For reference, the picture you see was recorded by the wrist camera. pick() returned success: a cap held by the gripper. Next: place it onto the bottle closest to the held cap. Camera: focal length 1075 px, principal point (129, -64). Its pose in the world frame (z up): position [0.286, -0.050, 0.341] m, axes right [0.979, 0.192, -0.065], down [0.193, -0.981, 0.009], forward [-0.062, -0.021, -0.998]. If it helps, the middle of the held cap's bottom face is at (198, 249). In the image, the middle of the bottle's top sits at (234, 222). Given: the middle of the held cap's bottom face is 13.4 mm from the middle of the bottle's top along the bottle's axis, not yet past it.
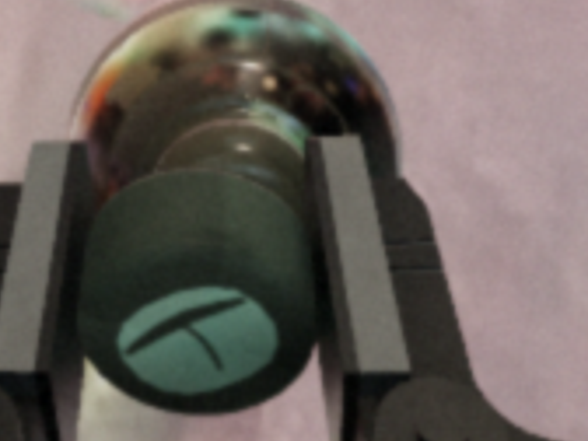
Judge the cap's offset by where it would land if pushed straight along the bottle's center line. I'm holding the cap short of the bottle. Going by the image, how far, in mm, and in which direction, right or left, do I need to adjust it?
5.2 mm, right

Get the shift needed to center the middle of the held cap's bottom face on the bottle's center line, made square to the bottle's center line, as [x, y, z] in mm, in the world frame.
[5.1, 0.9, 0.0]

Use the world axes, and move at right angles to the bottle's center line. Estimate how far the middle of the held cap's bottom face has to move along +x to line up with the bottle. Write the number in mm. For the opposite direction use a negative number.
5.1

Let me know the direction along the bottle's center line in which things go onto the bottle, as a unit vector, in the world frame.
[0.00, 0.00, -1.00]

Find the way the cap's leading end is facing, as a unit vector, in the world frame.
[-0.10, 0.45, -0.89]

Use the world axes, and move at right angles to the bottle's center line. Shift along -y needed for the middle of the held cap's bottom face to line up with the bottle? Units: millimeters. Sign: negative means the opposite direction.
-0.9

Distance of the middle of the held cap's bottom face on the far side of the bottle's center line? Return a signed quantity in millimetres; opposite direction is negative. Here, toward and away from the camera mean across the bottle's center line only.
-0.4

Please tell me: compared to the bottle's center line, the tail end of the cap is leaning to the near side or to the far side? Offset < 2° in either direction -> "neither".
far side

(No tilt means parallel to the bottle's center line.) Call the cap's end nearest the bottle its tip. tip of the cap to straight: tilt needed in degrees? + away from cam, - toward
+27°

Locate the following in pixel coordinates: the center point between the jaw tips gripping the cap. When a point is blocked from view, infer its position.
(197, 223)

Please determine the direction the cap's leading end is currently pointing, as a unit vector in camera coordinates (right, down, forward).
[0.05, -0.47, 0.88]

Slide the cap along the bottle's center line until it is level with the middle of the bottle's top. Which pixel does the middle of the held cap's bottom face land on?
(198, 221)
